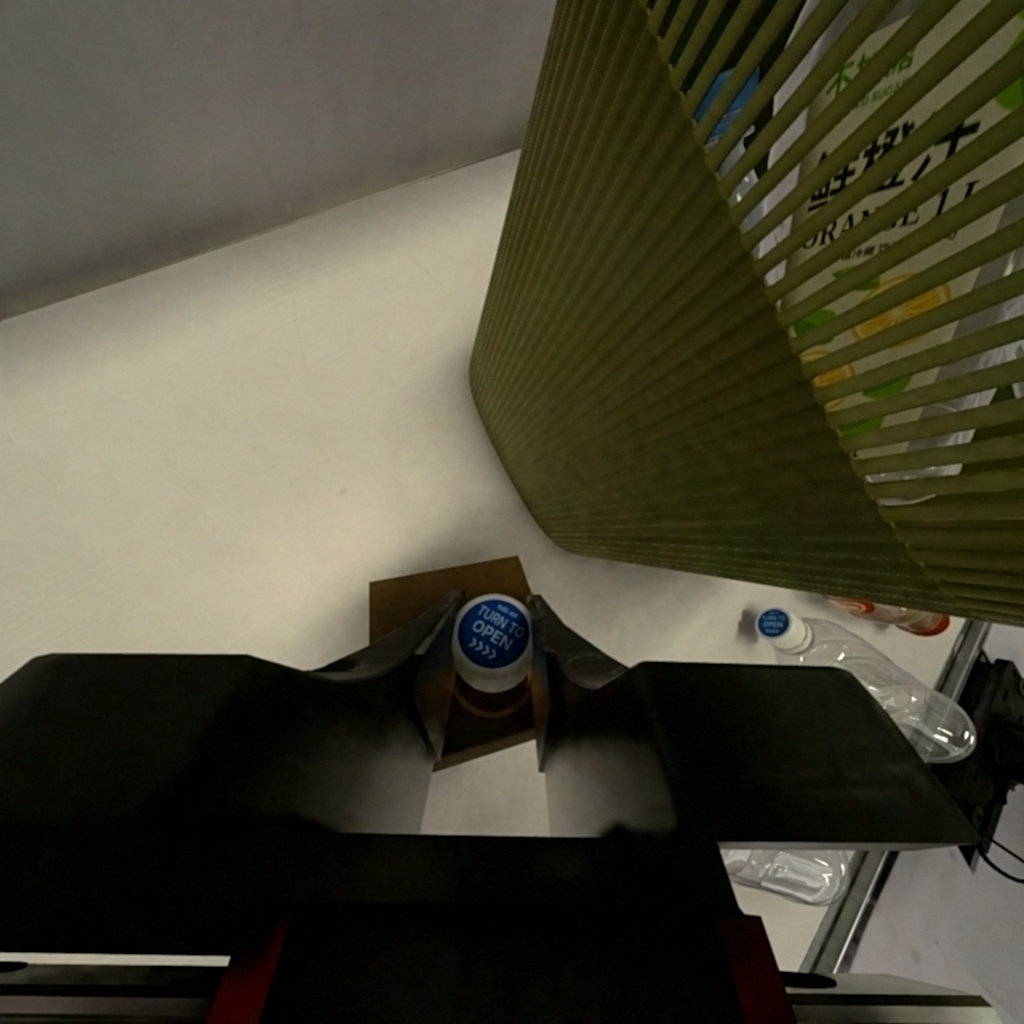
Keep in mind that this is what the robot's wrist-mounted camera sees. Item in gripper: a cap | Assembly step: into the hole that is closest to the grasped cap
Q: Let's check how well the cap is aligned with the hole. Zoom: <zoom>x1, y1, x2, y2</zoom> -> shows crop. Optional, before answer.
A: <zoom>390, 590, 560, 760</zoom>
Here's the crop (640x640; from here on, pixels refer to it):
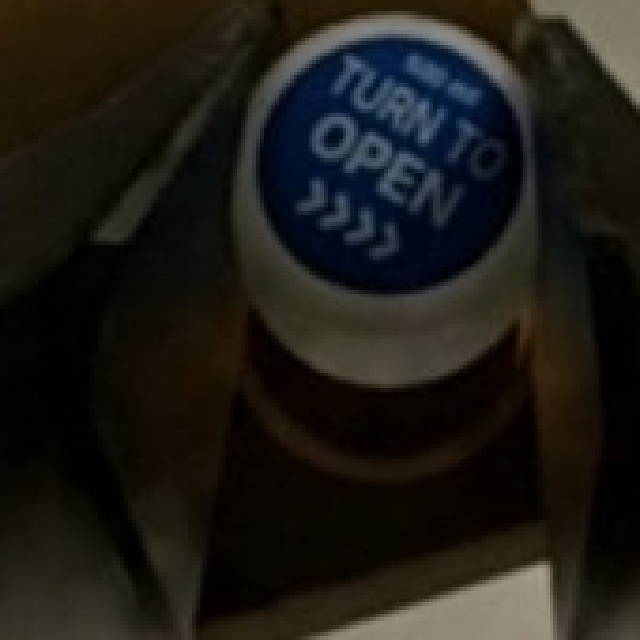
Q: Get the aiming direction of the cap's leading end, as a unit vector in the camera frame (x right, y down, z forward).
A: [-0.03, 0.69, 0.72]
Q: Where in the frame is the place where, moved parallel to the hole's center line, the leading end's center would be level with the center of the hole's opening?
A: (382,299)
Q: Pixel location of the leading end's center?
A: (392,220)
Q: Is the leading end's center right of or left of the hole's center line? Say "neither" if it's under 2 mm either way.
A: neither
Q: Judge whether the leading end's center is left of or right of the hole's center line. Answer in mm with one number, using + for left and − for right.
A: +0.6
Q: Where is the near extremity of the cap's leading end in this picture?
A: (370,386)
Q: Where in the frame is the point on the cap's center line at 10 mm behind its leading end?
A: (391,178)
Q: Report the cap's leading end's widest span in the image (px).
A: 311
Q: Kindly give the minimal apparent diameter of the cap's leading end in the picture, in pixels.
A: 303
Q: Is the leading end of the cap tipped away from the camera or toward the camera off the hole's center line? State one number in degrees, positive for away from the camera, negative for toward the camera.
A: +1
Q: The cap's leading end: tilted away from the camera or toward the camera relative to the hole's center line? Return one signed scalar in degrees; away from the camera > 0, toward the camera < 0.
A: +1
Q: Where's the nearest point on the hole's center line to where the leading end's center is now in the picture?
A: (398,216)
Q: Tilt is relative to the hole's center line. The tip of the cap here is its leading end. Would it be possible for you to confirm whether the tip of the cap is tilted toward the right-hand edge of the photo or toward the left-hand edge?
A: It is tilted toward the right-hand edge.
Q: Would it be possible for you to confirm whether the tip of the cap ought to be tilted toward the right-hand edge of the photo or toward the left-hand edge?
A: It ought to be tilted toward the left-hand edge.
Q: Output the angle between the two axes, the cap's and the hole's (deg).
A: 3
